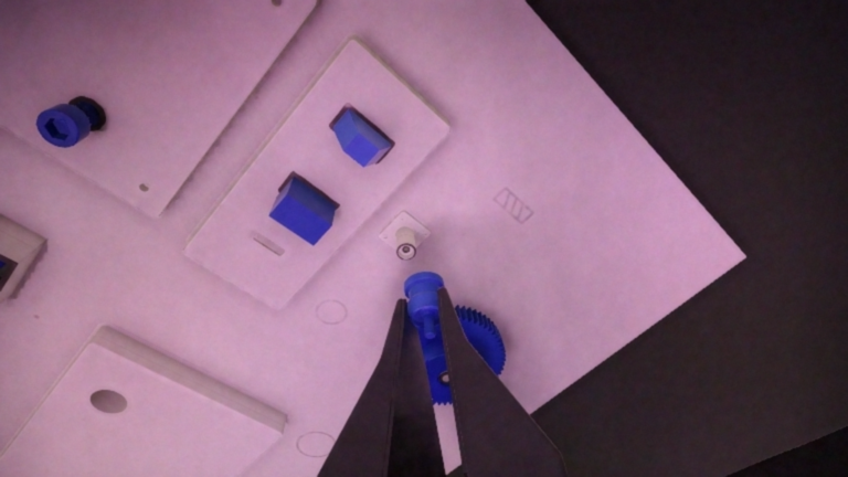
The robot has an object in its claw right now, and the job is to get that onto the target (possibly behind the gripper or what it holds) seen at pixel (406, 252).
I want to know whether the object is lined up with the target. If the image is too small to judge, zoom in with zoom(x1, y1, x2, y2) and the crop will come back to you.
zoom(320, 140, 530, 350)
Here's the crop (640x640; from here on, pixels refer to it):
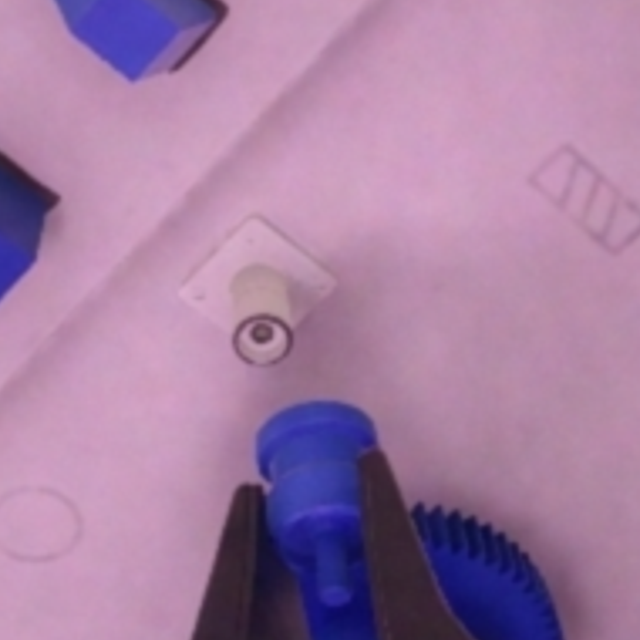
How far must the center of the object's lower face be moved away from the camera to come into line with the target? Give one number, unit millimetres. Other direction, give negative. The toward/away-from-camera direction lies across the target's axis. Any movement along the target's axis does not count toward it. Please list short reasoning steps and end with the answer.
Leading end at [315, 436], target at [263, 341]
Gap along the axis ≈ 31.2 mm
Pushed straight on, it lands at [297, 305]
Its miss has a component of 32.7 px closer to the camera
Scale that way ≈ 6.15 px/mm
Offset = 32.7 / 6.15 = 5.3 mm
So: +5.3
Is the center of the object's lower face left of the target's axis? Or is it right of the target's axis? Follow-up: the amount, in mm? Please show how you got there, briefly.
Leading end at [315, 436], target at [263, 341]
Gap along the axis ≈ 31.2 mm
Pushed straight on, it lands at [297, 305]
Its miss has a component of 38.6 px right
Scale that way ≈ 7.2 px/mm
Offset = 38.6 / 7.2 = 5.4 mm
So: right, 5.4 mm
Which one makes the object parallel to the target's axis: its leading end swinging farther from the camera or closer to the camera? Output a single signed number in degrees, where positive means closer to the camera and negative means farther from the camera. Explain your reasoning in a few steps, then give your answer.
If it were straight, the object would be seen about 36° from end-on
It's seen about 53° from end-on
Its back end leans 53 - 36 = 17° farther from the camera, so its leading end points closer to the camera
So: -17
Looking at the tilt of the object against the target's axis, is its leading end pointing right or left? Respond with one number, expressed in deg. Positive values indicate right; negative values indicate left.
-1
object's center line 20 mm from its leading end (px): [334, 579]
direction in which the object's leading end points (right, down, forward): [-0.11, -0.73, 0.67]
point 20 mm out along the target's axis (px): [270, 424]
